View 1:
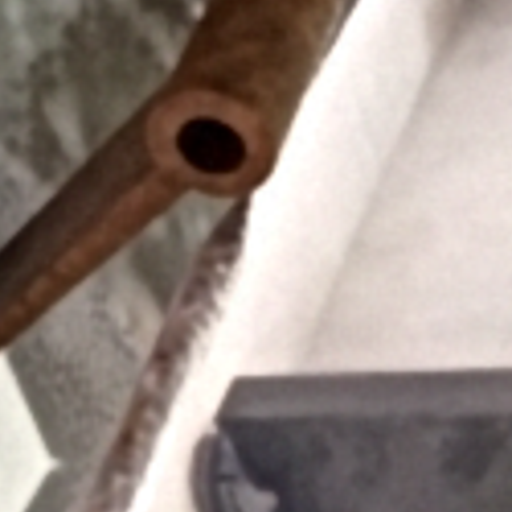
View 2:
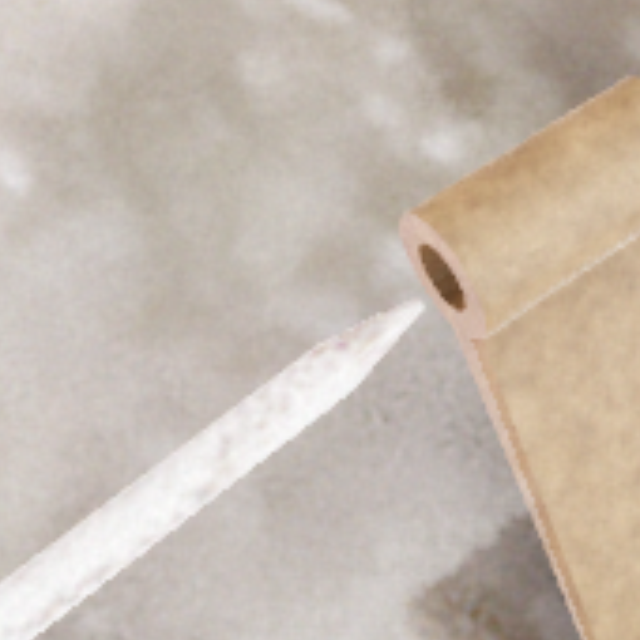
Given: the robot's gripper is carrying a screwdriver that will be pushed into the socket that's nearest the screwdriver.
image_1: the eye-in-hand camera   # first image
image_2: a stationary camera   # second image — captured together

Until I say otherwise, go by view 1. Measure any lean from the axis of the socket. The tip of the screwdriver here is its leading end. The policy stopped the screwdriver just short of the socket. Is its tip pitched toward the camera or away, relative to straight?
Its tip is pitched toward the camera.
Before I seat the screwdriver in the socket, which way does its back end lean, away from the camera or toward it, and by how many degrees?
Away from the camera, by 4 degrees.
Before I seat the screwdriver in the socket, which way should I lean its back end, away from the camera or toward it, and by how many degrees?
Toward the camera, by 4 degrees.
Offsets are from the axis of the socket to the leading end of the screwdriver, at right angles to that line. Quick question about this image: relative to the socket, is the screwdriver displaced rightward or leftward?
It's displaced rightward.
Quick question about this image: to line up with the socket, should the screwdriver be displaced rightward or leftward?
It should be displaced leftward.
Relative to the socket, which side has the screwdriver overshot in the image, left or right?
Right
